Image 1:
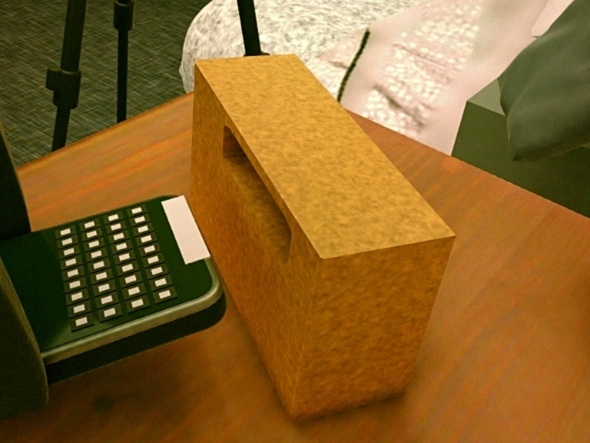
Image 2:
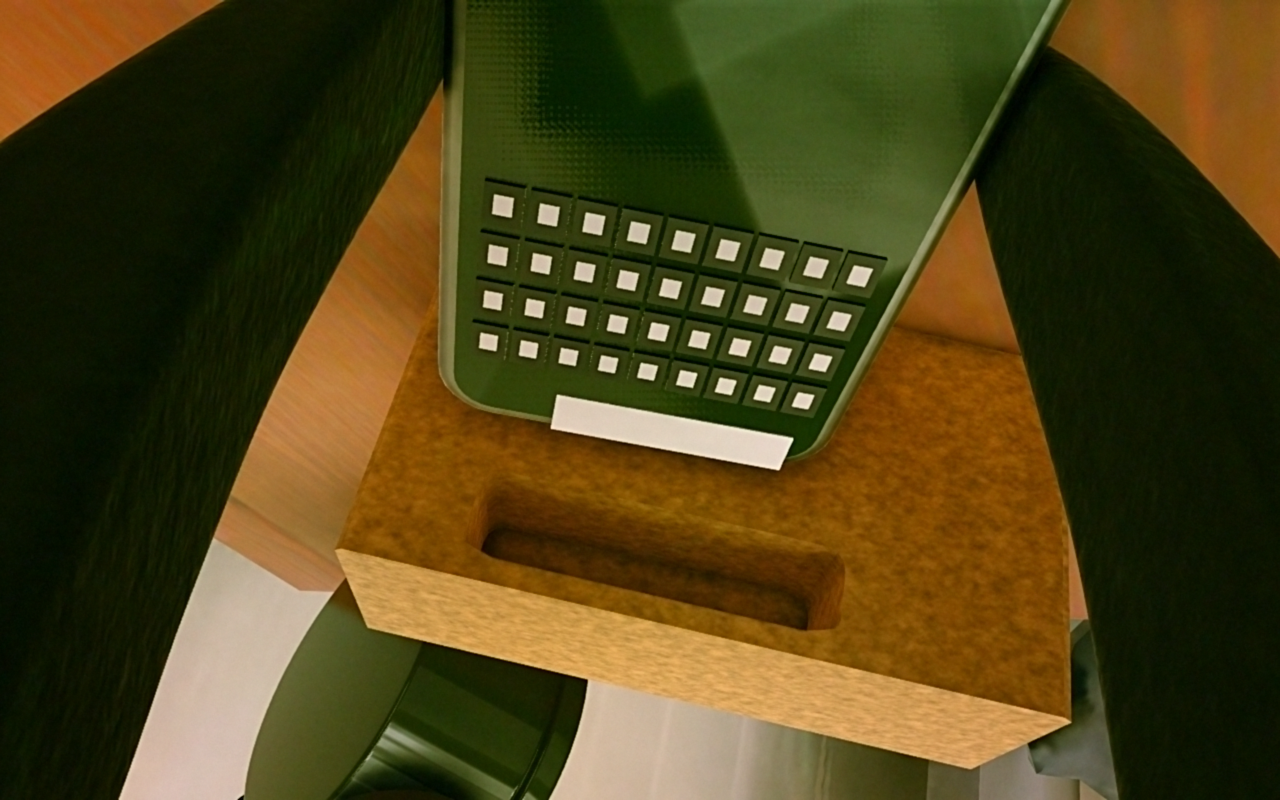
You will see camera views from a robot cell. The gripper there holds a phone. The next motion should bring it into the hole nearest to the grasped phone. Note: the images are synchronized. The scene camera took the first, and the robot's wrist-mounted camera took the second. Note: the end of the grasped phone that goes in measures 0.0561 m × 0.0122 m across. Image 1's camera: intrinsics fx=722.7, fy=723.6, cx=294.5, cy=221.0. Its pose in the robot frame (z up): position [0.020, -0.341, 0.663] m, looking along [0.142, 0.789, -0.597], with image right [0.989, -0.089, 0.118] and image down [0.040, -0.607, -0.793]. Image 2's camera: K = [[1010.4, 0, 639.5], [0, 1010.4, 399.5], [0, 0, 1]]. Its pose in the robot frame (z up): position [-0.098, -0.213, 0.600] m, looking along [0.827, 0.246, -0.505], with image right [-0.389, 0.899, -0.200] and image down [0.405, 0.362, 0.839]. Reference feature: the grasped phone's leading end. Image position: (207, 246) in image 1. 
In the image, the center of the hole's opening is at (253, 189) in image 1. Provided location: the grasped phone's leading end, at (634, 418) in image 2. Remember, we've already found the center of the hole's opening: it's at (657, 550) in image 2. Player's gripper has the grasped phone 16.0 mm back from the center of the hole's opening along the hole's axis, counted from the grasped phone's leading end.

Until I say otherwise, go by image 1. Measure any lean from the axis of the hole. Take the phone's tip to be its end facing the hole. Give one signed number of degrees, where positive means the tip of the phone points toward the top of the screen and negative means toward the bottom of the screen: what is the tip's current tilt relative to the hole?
10.1
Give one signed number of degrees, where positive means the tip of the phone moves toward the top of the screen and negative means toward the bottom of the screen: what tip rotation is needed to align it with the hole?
-10.1
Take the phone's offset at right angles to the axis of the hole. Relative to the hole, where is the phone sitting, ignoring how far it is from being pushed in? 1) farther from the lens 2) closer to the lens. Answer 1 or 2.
1
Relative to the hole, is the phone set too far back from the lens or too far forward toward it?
Too far back from the lens, 1.8 mm.
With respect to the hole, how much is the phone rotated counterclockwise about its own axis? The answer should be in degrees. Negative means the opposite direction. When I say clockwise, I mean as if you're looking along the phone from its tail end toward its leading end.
4.9
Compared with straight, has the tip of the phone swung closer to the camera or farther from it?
closer
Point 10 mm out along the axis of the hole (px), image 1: (221, 193)
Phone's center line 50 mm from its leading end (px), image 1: (35, 305)
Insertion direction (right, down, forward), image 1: [0.92, -0.14, 0.37]
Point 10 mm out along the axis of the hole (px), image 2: (665, 525)
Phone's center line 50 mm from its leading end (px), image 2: (706, 116)
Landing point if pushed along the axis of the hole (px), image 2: (624, 466)
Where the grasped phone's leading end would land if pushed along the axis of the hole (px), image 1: (258, 238)
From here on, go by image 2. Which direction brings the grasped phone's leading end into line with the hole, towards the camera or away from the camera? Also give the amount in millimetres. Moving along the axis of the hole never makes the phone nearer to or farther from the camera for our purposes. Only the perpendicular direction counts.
Towards, 12.4 mm
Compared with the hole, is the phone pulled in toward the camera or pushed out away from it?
Pushed out
